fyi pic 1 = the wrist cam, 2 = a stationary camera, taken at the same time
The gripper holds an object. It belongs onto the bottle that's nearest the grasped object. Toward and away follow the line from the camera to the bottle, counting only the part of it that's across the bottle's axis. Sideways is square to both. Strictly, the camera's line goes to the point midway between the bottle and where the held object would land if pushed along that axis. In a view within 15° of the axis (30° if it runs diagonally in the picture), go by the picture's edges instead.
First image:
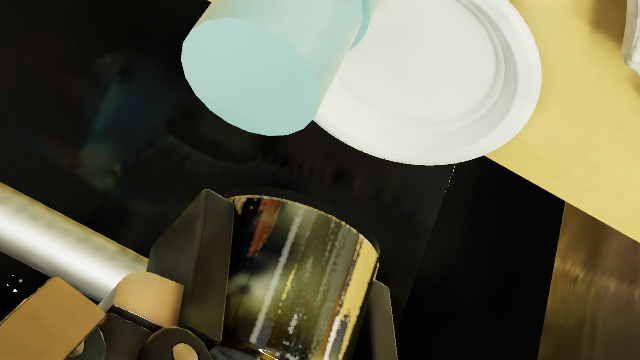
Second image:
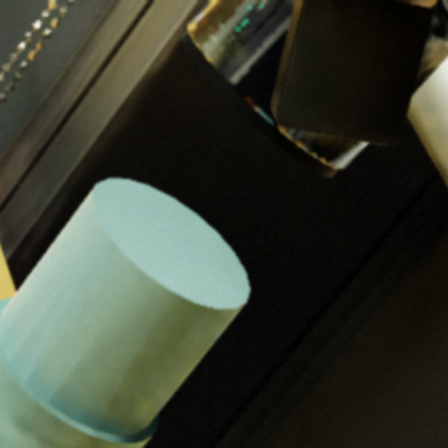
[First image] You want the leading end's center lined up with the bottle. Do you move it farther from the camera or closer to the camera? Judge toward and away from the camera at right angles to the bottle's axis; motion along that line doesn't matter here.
closer

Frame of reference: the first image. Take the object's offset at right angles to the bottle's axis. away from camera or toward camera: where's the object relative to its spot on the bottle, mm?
away from camera, 15 mm

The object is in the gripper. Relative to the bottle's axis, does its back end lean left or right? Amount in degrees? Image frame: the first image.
right, 5°

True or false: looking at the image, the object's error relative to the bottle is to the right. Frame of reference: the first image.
True

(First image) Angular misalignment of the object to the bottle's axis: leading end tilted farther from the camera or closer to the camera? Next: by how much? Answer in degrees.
closer, 9°

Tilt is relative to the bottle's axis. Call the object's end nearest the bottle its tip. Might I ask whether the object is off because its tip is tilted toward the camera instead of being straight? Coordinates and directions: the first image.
Yes
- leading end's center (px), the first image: [299, 229]
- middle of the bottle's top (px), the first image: [248, 81]
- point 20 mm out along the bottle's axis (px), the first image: [209, 146]
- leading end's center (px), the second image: [256, 107]
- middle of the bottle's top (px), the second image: [173, 241]
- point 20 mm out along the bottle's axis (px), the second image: [241, 153]
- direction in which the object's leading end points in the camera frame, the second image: [-0.66, 0.70, 0.27]
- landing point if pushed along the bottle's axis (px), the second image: [199, 181]
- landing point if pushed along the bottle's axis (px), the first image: [326, 171]
